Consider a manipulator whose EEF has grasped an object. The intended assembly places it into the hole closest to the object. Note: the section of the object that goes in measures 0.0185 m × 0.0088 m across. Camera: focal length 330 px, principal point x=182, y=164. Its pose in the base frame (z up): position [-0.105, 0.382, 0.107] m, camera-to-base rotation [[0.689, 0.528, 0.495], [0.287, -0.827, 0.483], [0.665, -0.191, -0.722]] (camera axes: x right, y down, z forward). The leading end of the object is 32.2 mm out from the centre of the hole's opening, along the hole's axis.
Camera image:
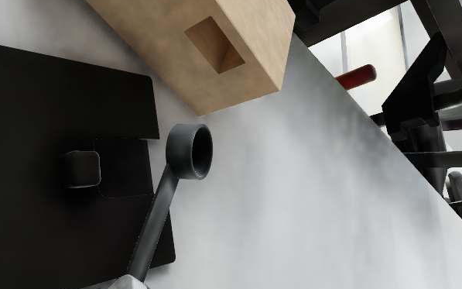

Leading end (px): x=198, y=129

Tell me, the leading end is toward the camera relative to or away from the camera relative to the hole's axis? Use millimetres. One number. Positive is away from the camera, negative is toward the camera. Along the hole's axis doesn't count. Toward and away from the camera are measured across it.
+7.5

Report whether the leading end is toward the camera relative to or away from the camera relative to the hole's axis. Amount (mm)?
Away, 7.5 mm
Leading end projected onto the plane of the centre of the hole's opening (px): x=219, y=65

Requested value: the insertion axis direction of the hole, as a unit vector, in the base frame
[0.00, 1.00, 0.00]
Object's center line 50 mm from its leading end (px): x=150, y=271
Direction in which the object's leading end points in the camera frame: [0.28, -0.83, 0.47]

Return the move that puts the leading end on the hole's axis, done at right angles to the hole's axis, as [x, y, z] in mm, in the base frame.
[-7.5, 0.0, 4.0]

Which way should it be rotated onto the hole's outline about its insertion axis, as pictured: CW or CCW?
CCW

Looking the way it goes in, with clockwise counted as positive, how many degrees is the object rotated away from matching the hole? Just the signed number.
+20

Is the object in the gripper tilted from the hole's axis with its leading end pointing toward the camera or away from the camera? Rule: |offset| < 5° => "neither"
neither
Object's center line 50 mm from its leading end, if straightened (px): x=149, y=271

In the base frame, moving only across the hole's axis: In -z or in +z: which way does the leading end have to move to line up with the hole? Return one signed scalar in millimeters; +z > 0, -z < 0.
+4.0

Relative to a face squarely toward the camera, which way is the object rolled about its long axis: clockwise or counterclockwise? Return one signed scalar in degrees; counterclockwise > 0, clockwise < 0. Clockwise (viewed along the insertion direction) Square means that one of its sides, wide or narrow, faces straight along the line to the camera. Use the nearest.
+30
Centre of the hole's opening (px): x=215, y=47
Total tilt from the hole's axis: 1°
